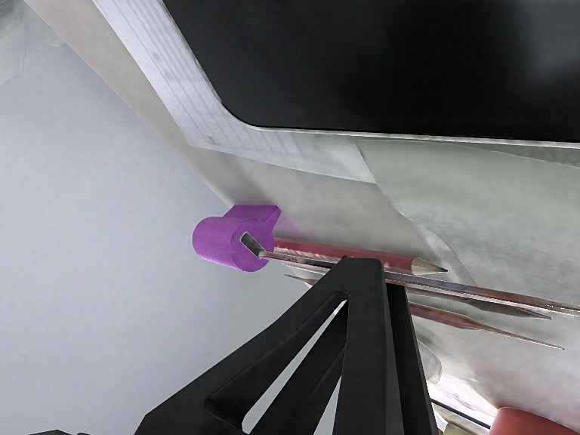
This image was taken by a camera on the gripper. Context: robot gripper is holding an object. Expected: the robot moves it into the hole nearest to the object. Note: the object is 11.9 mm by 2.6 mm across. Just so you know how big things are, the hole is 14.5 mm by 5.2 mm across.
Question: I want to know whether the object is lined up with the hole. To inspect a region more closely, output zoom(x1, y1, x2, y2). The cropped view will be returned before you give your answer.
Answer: zoom(210, 190, 350, 330)
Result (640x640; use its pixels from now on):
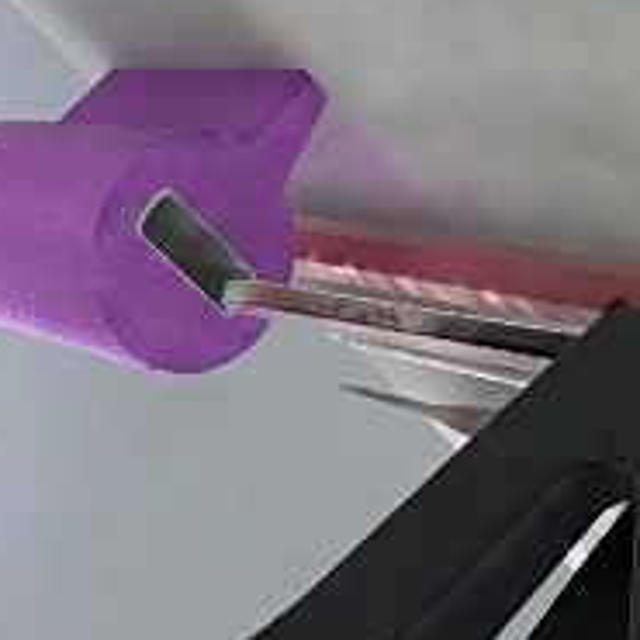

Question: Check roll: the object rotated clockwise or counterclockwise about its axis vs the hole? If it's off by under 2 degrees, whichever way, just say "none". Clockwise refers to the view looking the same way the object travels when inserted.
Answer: Counterclockwise

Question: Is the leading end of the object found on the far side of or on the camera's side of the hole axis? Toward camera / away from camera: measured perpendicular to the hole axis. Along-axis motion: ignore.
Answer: Far side

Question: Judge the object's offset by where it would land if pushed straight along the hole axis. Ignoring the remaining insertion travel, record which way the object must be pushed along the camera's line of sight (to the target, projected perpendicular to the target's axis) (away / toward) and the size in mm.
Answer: Toward, 4.0 mm

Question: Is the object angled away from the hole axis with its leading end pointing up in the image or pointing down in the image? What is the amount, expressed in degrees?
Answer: 1 degree down

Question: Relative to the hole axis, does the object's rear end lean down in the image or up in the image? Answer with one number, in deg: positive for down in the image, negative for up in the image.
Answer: -1

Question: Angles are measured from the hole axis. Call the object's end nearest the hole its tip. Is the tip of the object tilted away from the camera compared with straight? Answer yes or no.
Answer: no

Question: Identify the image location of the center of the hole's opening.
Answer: (197, 253)

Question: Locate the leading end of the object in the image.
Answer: (235, 297)

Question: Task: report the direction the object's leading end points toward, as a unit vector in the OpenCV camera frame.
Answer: [-0.71, -0.03, 0.70]

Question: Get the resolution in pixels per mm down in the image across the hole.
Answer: 9.9

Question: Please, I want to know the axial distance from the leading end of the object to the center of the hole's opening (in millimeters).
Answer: 2.4

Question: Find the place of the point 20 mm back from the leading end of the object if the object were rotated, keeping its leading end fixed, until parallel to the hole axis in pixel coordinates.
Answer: (356, 322)

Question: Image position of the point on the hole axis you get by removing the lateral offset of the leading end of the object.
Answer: (210, 255)

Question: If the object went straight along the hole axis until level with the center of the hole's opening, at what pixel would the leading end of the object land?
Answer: (222, 294)
